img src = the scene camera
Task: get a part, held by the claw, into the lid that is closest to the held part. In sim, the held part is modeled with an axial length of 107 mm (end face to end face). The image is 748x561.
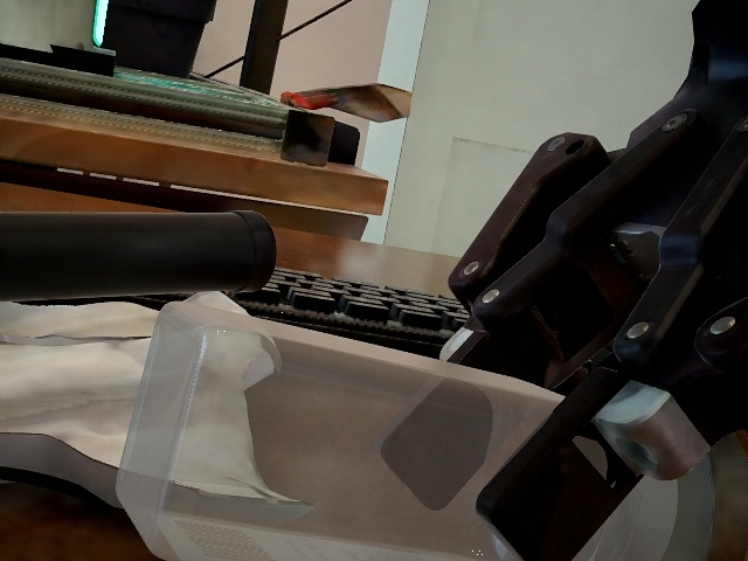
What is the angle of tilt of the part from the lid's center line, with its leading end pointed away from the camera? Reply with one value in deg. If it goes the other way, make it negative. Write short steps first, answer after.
If it were straight, the part would be seen about 56° from end-on
It's seen about 53° from end-on
Its back end leans 56 - 53 = 3° towards the camera, so its leading end points away from the camera
Answer: 3

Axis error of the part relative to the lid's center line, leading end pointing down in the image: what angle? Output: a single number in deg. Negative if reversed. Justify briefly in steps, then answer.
Leading end at x=623, y=506
50 mm back along its center line: x=424, y=468
If it were straight, that would be at x=416, y=492
The difference has a component of 24.4 px up in the image
At about 4.98 px/mm, that's 24.4 / 4.98 = 4.9 mm
Its back end leans asin(4.9 / 50) = 6° that way, so its leading end points down in the image
Answer: 6

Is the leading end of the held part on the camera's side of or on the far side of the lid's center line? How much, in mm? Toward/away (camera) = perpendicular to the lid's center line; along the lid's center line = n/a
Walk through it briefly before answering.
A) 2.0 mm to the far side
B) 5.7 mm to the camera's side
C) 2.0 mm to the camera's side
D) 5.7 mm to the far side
Leading end at x=623, y=506, lid at x=648, y=502
Gap along the axis ≈ 2.5 mm
Pushed straight in, it lands at x=633, y=506
Its miss has a component of 15.3 px away from the camera
Scale that way ≈ 2.7 px/mm
Offset = 15.3 / 2.7 = 5.7 mm
Answer: D

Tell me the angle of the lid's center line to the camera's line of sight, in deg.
55°

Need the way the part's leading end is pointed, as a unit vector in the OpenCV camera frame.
[0.89, 0.23, 0.39]

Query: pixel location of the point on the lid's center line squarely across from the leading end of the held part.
x=639, y=501
